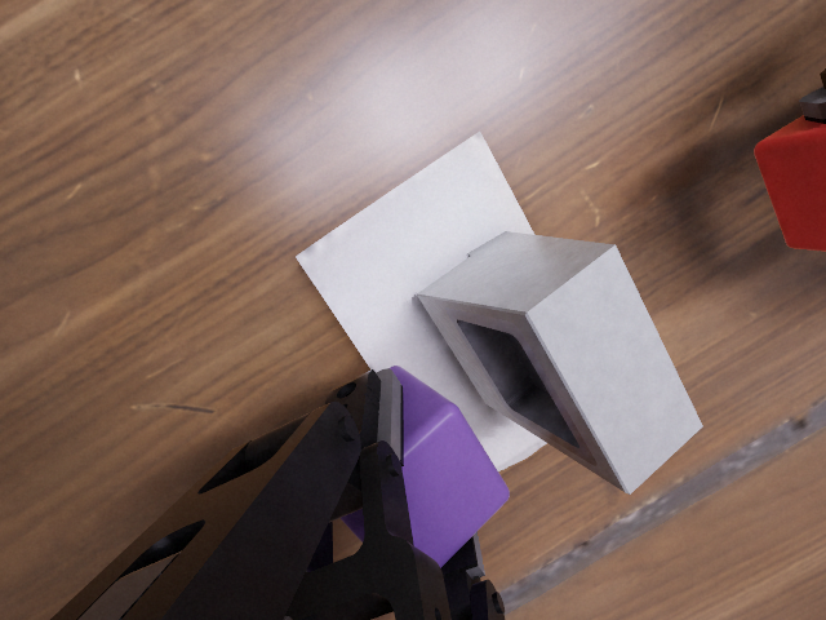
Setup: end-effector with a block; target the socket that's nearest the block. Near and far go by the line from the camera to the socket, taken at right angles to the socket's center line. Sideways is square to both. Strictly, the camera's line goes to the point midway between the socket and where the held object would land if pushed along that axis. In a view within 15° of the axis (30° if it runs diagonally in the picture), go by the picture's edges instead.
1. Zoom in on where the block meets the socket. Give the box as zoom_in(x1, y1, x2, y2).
zoom_in(290, 190, 720, 620)
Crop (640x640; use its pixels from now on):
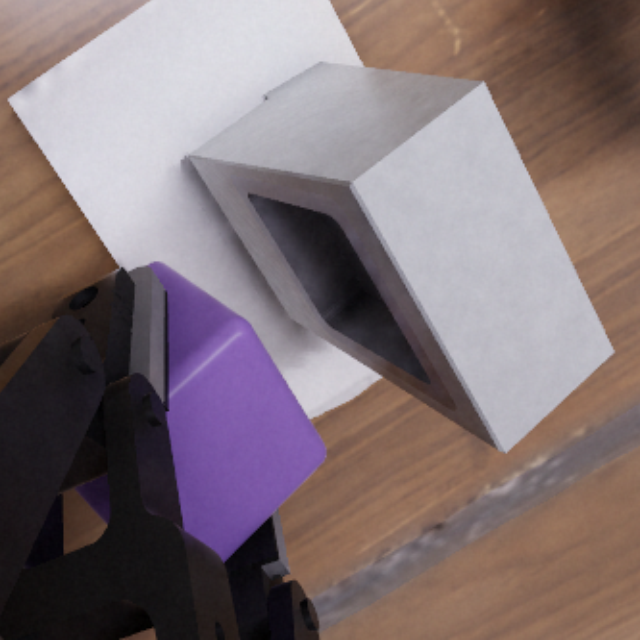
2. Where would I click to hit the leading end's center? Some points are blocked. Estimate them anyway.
(240, 347)
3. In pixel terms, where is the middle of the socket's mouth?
(329, 279)
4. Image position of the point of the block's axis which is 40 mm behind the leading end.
(97, 476)
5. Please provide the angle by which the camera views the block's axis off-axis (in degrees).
80°
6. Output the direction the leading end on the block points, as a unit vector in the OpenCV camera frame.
[0.76, -0.59, 0.27]
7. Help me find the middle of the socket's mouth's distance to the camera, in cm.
15.5 cm
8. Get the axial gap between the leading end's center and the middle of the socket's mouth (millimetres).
25.8 mm
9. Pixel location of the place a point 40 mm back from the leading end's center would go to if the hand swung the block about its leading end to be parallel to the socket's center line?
(91, 466)
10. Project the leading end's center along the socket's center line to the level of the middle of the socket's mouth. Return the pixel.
(327, 278)
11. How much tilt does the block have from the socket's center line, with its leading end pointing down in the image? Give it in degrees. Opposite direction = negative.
-3
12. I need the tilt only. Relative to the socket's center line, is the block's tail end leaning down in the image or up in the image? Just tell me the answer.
Down
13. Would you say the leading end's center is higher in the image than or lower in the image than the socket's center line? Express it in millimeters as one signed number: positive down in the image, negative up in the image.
-0.6
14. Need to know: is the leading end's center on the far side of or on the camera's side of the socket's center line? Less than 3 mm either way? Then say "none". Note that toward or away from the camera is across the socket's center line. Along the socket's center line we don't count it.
none
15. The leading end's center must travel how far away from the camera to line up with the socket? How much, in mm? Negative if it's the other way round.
-0.3
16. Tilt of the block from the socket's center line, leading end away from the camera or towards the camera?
Away
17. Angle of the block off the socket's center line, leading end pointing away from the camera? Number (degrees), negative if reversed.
+3
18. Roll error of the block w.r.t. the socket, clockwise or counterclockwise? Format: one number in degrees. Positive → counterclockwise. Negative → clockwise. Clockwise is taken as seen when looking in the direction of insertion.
-10
